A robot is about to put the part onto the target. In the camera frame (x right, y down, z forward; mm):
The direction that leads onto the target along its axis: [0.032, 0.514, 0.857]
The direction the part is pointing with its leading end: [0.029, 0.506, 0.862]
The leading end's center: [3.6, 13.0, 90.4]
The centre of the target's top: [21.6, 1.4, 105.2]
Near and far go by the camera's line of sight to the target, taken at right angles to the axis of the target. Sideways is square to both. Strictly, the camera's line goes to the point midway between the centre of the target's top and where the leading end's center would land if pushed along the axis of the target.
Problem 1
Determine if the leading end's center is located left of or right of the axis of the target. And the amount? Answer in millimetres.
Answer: Left, 13.5 mm

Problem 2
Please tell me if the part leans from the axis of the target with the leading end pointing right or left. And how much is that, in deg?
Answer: 0 degrees

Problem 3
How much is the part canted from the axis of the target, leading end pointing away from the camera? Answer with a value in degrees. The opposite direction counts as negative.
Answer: 0

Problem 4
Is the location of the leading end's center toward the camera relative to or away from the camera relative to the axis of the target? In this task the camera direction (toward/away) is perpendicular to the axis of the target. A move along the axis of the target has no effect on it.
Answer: Toward
